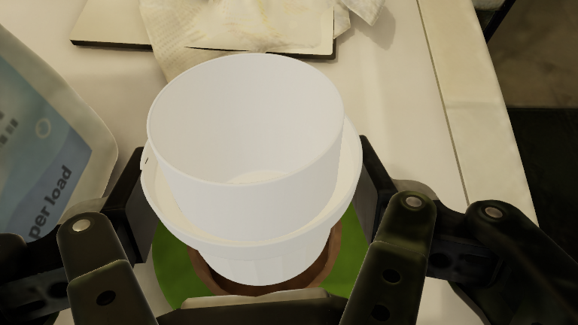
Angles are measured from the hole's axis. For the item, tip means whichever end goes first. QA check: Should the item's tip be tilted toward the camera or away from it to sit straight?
The tip should be tilted 12° away from the camera.
